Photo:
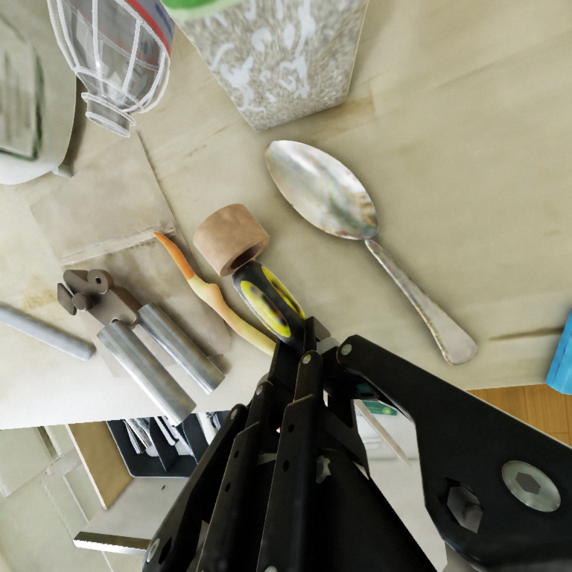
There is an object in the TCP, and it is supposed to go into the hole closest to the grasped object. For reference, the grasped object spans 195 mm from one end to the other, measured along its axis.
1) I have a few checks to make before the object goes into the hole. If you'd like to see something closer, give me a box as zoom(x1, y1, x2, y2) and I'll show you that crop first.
zoom(190, 200, 360, 370)
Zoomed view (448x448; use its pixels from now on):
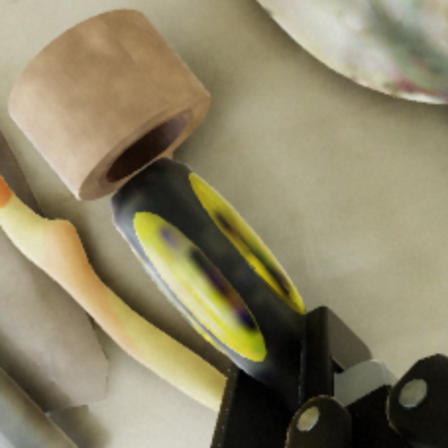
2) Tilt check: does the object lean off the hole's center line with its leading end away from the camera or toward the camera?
toward
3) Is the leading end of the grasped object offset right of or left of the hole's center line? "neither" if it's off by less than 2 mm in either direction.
left
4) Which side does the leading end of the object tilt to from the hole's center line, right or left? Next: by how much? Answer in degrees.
left, 1°
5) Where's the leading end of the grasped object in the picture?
(135, 176)
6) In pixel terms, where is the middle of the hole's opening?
(147, 149)
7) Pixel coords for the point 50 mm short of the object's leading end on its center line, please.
(261, 323)
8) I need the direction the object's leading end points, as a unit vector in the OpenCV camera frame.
[-0.64, -0.76, -0.08]
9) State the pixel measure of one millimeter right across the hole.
4.0
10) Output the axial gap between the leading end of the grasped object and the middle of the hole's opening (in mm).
2.7 mm
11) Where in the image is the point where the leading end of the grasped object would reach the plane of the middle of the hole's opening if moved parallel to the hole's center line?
(129, 167)
